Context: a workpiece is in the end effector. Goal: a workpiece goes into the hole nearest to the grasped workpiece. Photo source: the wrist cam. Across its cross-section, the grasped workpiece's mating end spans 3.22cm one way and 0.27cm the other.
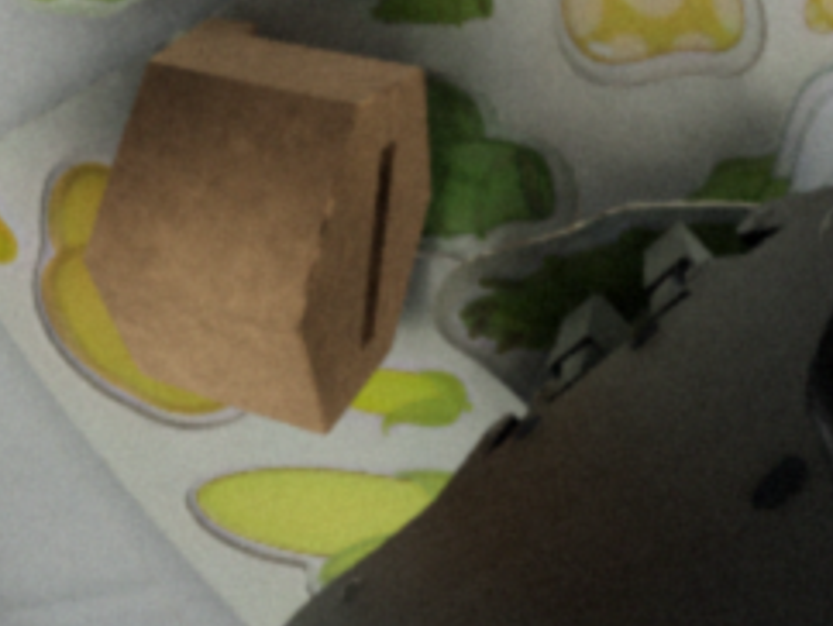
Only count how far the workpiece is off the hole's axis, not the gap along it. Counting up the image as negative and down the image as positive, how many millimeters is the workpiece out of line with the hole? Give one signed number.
+6.4 mm
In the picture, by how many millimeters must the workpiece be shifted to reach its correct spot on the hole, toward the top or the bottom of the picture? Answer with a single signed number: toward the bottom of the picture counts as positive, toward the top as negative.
-6.4 mm
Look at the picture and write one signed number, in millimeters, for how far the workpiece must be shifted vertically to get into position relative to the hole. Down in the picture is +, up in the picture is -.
-6.4 mm
